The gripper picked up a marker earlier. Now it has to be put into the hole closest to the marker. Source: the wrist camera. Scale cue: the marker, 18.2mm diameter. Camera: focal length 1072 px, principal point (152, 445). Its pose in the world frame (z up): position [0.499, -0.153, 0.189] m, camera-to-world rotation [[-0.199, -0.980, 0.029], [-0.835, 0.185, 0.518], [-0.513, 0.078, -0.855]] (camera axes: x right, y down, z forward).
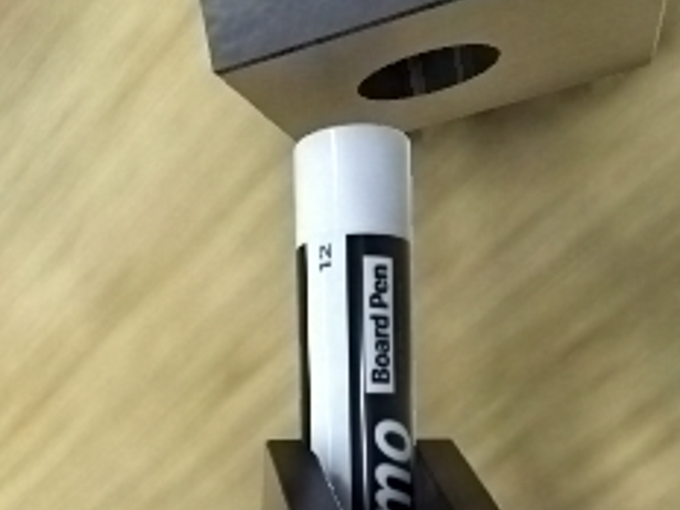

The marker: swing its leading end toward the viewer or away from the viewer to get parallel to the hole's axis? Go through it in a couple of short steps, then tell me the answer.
If it were straight, the marker would be seen about 76° from end-on
It's seen about 69° from end-on
Its back end leans 76 - 69 = 7° toward the viewer, so its leading end points away from the viewer
Answer: Toward

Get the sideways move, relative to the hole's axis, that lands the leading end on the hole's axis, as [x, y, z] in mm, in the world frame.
[-0.3, -11.5, -9.2]

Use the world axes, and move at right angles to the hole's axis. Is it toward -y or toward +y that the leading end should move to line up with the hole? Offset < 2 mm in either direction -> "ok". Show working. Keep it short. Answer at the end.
Move to the right ≈ 13.6 mm, along [-0.03, -0.96, -0.27]
Move away from the viewer ≈ 5.7 mm, along [0.01, 0.27, -0.96]
y: 13.6 × -0.96 + 5.7 × 0.27 = -11.5 mm
Answer: -y

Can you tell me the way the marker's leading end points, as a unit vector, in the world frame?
[0.98, -0.13, -0.16]

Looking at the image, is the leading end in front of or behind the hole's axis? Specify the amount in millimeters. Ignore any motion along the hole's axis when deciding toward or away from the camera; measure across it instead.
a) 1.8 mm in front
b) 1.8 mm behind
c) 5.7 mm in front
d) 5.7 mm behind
c

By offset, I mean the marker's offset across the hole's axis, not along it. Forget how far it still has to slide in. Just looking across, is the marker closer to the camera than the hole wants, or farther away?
closer

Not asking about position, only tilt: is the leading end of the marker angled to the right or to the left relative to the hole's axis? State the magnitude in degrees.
Right, 8°

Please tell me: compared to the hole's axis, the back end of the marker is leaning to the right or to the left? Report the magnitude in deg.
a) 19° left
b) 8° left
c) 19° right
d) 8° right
b

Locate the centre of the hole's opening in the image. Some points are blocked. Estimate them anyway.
(427, 73)

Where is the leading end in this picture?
(351, 144)

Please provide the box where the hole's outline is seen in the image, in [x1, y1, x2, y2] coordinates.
[358, 44, 500, 100]

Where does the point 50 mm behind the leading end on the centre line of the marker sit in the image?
(357, 457)

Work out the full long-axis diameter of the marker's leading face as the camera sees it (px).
117 px

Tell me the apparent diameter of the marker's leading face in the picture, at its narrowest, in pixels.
43 px

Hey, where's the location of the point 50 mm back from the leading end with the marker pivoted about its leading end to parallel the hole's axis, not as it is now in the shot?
(406, 453)

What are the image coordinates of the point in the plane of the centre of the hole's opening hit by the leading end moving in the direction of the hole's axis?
(340, 85)

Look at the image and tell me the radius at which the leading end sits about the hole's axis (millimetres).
14.7 mm
